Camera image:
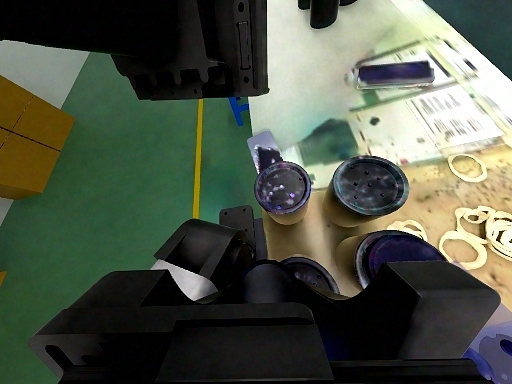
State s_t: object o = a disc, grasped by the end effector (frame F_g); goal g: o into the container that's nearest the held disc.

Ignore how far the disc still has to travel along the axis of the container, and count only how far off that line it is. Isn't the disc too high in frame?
Yes
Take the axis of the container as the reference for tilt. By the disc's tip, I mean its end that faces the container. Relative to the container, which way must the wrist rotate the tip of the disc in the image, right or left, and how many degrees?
Right, 13 degrees
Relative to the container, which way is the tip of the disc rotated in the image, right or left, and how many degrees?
Left, 13 degrees
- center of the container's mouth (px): [301, 297]
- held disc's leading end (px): [267, 291]
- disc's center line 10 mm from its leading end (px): [268, 294]
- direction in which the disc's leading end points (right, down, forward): [0.04, 0.37, 0.93]
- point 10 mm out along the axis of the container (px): [301, 300]
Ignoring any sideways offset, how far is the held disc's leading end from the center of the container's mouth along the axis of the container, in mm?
Unclear from nearly end-on: roughly 6 to 25 mm. A side view would settle it.
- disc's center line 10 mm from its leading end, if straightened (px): [265, 294]
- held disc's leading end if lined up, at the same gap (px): [301, 300]
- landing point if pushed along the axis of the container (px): [269, 289]
